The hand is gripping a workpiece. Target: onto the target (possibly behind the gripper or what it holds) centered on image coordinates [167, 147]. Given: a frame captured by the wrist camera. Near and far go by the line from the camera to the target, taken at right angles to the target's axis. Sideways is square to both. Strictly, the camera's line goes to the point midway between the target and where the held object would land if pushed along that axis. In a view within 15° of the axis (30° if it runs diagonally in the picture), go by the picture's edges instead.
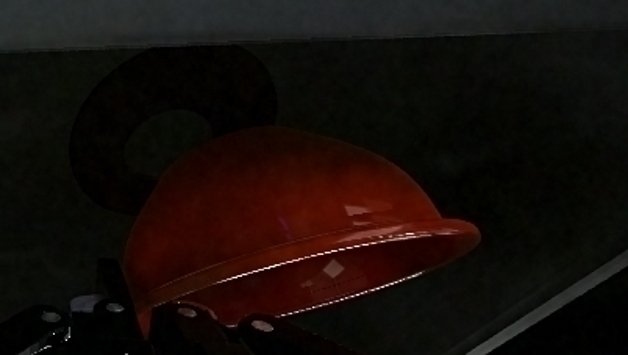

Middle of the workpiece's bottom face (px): (225, 165)
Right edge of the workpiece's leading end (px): (300, 137)
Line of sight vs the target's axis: 43°
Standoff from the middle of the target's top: 20.2 mm
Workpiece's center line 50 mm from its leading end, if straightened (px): (282, 269)
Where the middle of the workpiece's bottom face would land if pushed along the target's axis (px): (208, 134)
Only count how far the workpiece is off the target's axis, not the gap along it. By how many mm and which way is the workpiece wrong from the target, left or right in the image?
16.7 mm right
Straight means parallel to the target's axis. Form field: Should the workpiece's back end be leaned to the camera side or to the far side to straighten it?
The back end should be leaned 18° to the camera side.
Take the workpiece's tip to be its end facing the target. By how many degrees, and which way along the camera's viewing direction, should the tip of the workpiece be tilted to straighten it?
18° away from the camera
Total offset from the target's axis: 17.1 mm
